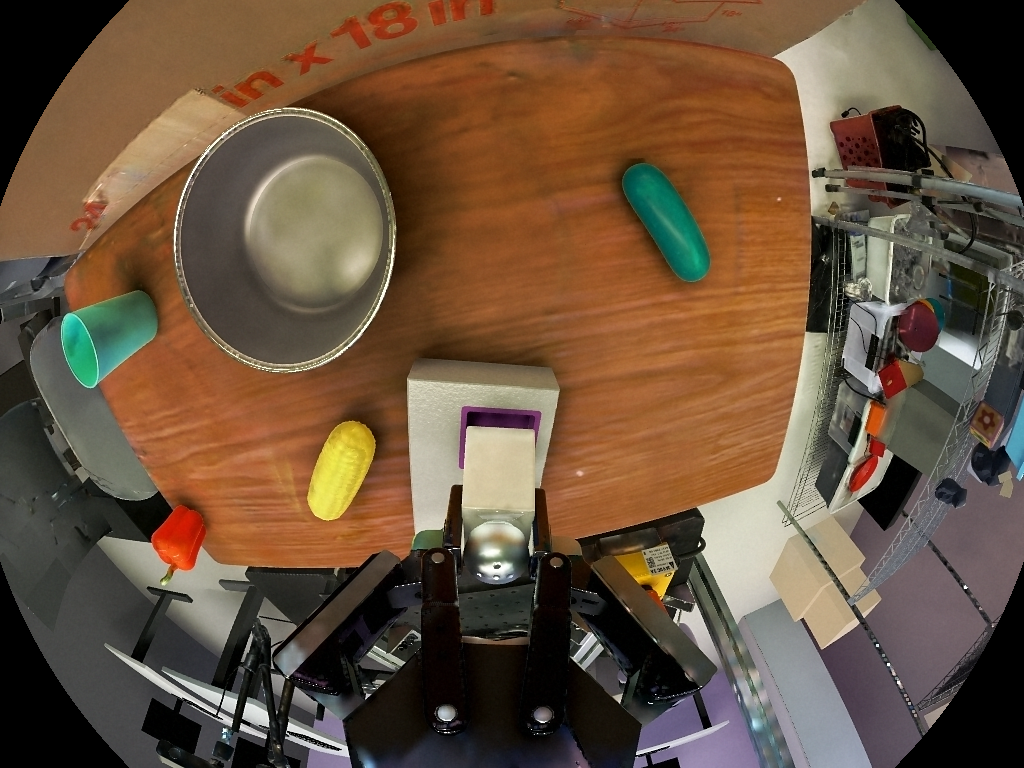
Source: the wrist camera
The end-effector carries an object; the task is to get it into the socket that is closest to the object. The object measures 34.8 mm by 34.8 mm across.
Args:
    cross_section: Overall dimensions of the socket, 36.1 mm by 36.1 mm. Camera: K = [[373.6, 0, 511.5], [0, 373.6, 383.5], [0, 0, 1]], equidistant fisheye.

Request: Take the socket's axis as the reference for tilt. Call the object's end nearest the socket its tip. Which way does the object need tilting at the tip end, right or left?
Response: Left
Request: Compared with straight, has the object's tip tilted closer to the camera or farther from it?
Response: Farther from the camera.
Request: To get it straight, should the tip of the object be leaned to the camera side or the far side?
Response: Lean it 2° to the camera side.
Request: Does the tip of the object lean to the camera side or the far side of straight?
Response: It leans to the far side, by 2°.
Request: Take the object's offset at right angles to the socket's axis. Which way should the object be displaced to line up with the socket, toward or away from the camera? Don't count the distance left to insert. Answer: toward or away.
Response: toward
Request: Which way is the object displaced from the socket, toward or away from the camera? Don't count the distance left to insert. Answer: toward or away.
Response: away
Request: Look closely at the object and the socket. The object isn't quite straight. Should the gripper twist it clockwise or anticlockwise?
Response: clockwise
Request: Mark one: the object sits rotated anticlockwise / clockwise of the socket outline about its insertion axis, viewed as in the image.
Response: anticlockwise
